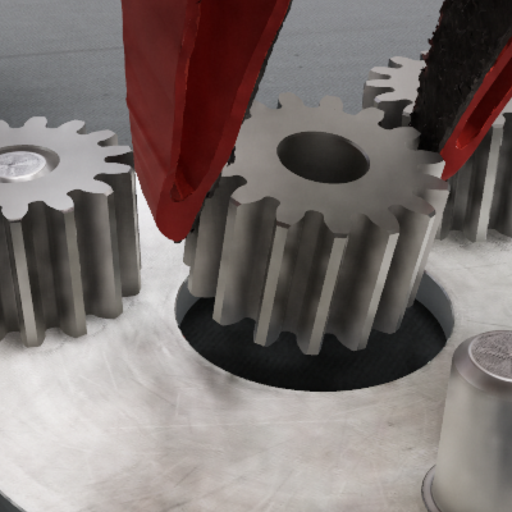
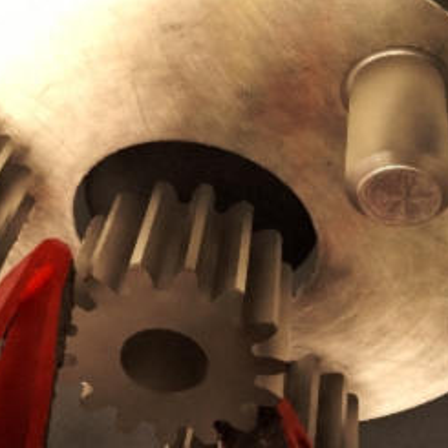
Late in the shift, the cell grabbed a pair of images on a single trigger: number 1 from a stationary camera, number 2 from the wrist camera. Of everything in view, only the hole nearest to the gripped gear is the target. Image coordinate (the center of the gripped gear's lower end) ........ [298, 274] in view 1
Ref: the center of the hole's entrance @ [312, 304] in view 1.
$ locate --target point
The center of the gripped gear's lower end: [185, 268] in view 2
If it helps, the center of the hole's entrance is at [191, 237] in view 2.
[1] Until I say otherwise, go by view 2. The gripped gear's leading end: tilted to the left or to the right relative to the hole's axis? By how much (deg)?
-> left, 2°
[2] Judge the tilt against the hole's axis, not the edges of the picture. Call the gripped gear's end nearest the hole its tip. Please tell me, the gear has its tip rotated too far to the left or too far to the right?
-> Too far to the left.
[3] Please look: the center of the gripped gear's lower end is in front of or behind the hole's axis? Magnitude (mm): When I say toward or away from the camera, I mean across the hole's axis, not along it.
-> behind, 3 mm
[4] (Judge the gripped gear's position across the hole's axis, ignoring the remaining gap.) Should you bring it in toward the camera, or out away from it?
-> In toward the camera
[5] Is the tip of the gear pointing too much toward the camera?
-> No
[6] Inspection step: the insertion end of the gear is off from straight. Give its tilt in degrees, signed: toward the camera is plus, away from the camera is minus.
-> -10°
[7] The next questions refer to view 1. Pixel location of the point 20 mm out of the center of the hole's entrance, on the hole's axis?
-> [317, 208]
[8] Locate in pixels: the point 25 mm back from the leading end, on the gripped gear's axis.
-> [322, 159]
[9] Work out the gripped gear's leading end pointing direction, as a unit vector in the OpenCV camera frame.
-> [-0.09, 0.74, 0.66]
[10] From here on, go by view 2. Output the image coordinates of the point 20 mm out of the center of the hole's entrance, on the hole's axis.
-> [170, 316]
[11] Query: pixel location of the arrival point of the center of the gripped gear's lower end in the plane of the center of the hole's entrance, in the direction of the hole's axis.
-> [190, 248]
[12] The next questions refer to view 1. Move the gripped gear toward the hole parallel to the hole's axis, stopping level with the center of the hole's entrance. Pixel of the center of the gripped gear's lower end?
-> [297, 299]
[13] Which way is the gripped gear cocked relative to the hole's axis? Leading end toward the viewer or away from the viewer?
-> away
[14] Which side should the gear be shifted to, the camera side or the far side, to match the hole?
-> The camera side, 1 mm.
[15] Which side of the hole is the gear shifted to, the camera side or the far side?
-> The far side, 1 mm.
